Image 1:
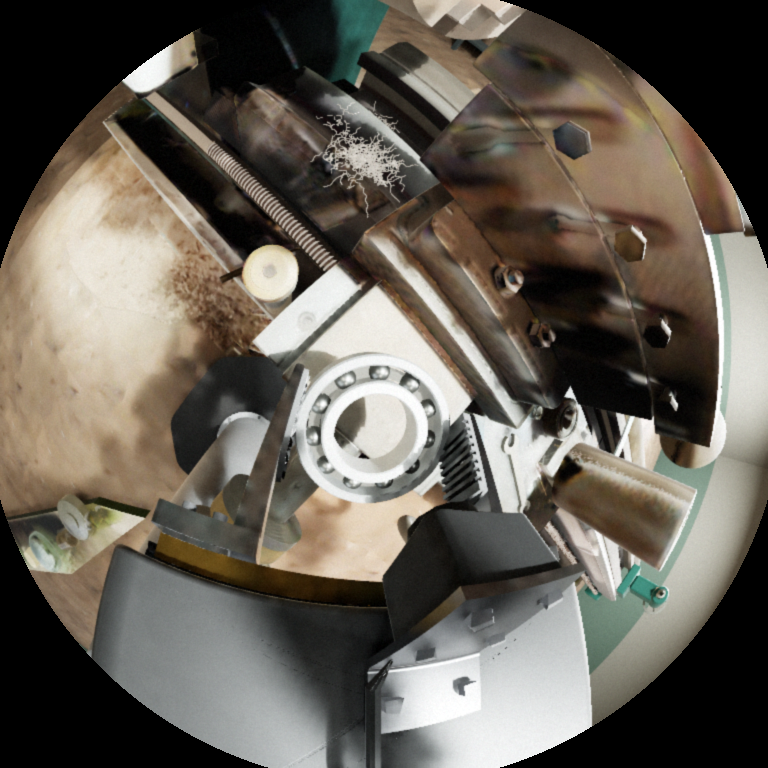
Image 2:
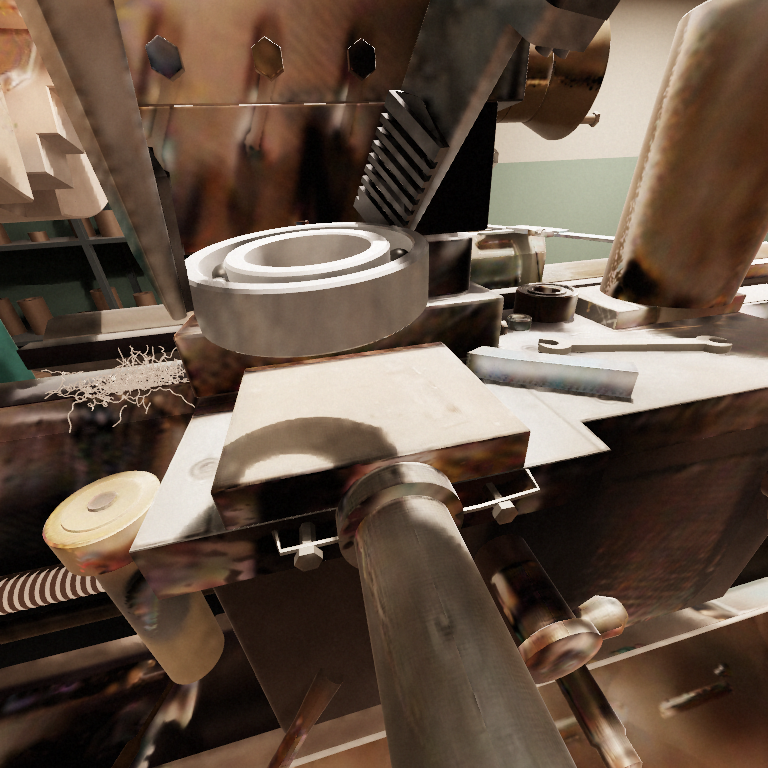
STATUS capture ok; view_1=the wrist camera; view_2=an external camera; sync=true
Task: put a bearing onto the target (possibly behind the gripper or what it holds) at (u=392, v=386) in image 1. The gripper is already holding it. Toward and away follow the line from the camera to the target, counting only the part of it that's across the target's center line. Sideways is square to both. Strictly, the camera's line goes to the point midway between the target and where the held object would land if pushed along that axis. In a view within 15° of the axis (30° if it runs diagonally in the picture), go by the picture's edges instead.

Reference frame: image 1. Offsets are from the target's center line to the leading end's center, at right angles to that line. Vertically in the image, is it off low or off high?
Low

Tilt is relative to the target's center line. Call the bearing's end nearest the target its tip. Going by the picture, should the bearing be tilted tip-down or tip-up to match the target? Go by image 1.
tip-down

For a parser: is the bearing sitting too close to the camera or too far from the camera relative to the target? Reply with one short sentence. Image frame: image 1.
It is too close to the camera.

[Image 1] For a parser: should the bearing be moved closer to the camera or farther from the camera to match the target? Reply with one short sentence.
It should be moved farther from the camera.

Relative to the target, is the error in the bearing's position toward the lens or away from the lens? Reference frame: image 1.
Toward the lens

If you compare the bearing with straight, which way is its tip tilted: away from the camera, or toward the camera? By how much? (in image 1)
Away from the camera, 3 degrees

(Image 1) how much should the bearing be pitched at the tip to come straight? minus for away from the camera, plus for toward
+3°

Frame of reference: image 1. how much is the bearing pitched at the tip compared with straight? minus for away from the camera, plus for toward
-3°
